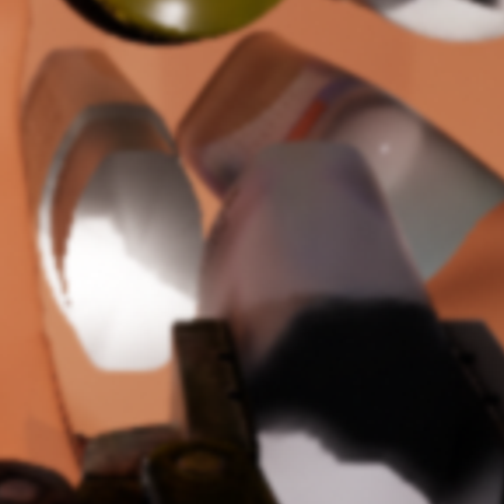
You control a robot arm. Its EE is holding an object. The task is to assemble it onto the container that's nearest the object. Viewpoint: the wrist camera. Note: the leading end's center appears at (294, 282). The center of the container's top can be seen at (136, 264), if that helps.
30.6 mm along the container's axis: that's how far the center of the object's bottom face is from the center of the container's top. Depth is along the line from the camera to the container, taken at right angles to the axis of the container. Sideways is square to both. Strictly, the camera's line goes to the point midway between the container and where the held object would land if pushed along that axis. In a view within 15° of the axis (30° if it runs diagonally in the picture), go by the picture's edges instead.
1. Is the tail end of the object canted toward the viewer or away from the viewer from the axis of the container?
Away
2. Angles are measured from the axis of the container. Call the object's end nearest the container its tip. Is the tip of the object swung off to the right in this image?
Yes.
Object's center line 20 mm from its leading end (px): (314, 352)
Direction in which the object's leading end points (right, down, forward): [0.04, -0.51, 0.86]
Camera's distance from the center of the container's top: 22.7 cm
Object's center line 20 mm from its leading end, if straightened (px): (331, 329)
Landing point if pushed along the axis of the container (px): (249, 225)
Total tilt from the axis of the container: 11.7 degrees
